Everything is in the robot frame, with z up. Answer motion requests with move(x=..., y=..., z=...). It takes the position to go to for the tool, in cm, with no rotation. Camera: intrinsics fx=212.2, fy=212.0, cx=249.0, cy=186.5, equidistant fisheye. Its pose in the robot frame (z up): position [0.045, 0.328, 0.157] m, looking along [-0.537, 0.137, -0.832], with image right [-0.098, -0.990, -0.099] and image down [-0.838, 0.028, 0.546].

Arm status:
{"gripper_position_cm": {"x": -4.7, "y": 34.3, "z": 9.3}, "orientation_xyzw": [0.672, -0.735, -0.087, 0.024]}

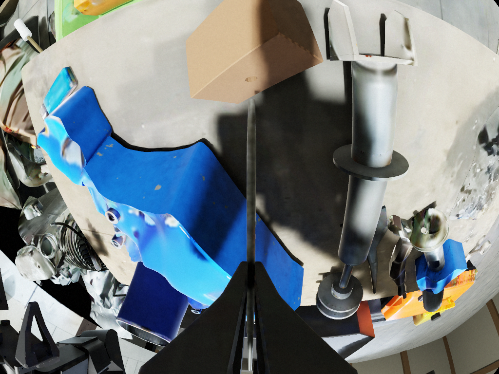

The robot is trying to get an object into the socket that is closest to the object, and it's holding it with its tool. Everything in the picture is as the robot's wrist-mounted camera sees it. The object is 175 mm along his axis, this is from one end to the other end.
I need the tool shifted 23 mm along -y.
move(x=-4.7, y=32.0, z=9.3)
